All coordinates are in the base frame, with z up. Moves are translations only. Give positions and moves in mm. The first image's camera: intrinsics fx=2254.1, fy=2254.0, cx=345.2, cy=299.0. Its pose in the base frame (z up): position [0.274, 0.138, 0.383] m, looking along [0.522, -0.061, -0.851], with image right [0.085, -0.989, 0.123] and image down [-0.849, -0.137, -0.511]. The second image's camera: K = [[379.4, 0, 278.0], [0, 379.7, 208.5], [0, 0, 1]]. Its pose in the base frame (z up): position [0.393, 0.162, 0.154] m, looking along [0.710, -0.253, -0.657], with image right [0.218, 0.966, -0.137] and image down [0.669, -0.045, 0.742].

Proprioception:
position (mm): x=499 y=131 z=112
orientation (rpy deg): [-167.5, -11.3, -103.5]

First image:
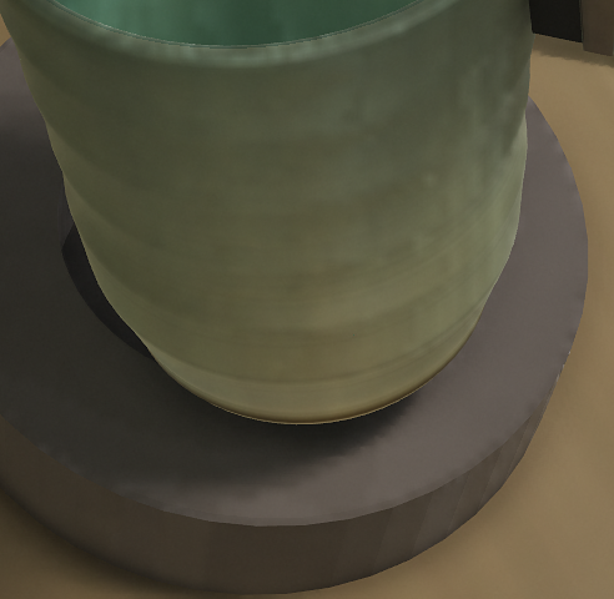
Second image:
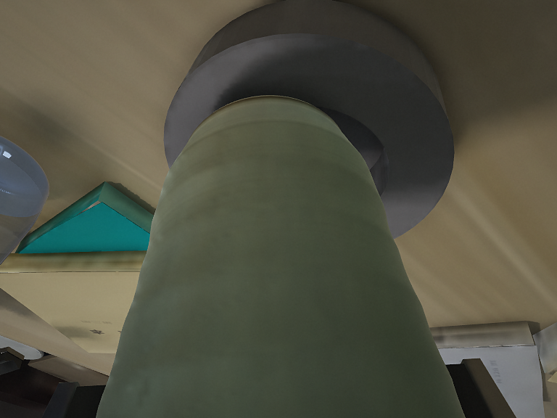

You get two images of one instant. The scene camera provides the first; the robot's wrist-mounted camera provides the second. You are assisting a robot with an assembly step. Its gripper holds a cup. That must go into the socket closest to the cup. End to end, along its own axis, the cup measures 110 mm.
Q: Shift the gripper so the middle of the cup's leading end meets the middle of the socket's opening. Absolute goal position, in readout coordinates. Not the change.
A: x=518 y=141 z=102
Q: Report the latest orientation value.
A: [-167.5, -11.3, -103.5]
